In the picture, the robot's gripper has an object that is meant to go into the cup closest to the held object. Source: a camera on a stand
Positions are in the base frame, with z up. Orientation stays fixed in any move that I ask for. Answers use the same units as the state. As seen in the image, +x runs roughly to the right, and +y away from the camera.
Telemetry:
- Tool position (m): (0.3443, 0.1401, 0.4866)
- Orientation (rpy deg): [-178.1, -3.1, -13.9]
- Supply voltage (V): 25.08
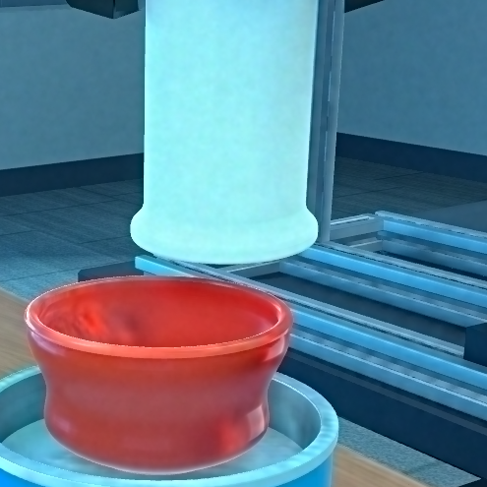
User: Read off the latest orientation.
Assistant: [-178.1, -3.1, -13.9]

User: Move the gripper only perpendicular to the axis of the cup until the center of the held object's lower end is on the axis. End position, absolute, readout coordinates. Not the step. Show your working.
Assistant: Now at (0.3443, 0.1401, 0.4866)
Move by (-0.0086, 0.0174, 0.0000)
x: 0.3443 - 0.0086 = 0.3357
y: 0.1401 + 0.0174 = 0.1575
z: 0.4866 + 0.0000 = 0.4866
=> (0.3357, 0.1575, 0.4866)

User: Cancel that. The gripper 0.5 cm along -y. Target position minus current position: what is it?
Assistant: (0.0000, -0.0050, 0.0000)
